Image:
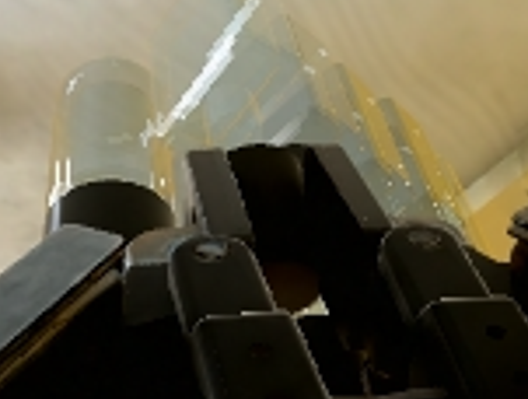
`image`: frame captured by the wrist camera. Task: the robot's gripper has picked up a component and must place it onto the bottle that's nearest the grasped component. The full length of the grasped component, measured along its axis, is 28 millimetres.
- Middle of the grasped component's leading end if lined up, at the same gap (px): (246, 193)
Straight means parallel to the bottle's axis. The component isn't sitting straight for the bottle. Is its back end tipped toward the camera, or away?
Away
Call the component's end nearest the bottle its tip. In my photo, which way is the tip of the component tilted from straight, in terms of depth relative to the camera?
Toward the camera
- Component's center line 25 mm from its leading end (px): (270, 282)
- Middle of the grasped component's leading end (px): (253, 177)
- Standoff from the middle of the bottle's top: 20.3 mm
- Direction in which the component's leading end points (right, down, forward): [0.01, -0.68, 0.73]
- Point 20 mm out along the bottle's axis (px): (246, 193)
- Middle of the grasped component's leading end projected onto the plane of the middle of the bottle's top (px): (241, 120)
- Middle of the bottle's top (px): (235, 136)
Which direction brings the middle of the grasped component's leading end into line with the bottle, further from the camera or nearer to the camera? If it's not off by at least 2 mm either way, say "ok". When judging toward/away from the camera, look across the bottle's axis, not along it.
Further
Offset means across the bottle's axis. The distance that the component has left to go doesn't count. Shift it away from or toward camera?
Away
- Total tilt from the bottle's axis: 12°
